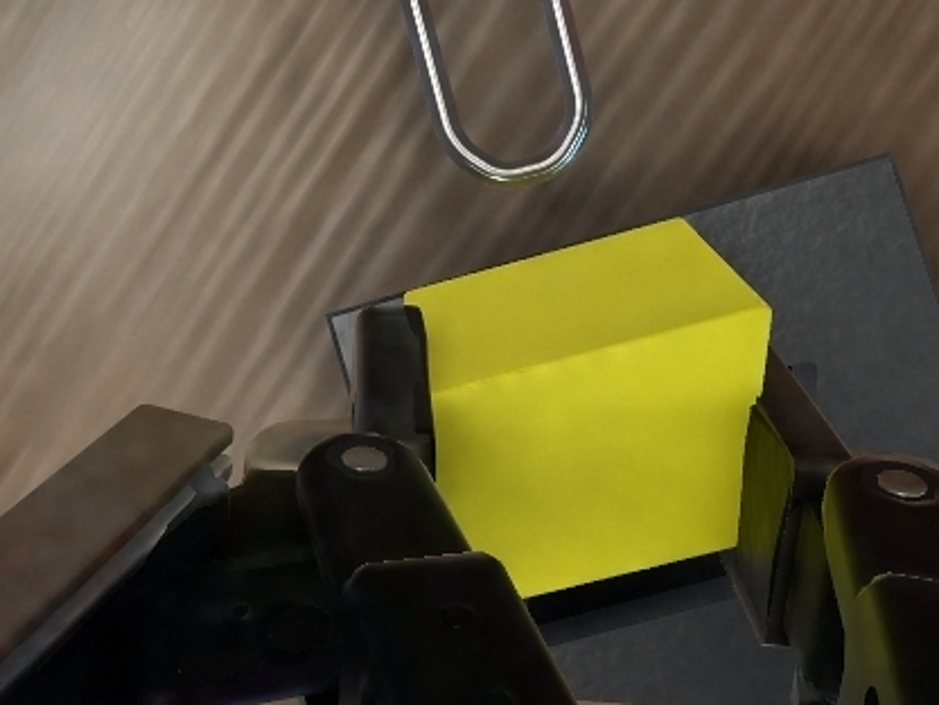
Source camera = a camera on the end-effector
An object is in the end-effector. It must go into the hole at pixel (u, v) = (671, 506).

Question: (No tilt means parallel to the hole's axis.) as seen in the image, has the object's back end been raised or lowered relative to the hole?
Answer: it's been lowered.
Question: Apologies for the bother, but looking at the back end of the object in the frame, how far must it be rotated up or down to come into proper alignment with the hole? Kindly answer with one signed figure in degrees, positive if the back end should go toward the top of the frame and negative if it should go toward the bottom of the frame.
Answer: +17°
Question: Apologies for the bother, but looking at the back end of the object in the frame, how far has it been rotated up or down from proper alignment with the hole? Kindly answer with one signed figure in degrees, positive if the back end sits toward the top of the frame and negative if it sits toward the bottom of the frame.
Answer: -17°
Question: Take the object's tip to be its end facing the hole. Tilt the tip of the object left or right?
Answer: Right
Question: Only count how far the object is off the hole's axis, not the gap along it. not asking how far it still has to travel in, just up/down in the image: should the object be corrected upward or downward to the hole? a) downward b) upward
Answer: a
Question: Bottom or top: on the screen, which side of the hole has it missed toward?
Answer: top
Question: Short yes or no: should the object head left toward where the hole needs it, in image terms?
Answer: No
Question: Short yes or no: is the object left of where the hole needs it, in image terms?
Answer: Yes
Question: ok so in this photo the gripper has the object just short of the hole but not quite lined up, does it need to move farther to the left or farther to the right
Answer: farther to the right
